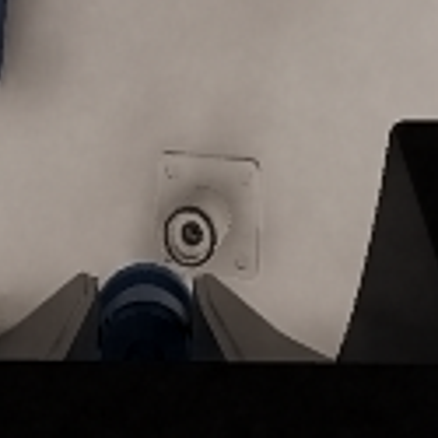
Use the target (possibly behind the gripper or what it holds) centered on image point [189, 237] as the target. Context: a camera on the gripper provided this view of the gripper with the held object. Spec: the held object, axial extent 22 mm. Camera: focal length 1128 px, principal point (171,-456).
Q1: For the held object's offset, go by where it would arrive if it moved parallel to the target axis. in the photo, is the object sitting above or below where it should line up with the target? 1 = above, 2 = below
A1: 2

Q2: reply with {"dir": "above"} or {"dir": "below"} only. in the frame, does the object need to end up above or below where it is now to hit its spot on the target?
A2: {"dir": "above"}

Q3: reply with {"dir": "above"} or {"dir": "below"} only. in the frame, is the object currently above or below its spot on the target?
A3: {"dir": "below"}

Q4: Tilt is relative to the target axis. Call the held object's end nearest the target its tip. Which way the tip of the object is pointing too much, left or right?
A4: It points too much to the left.
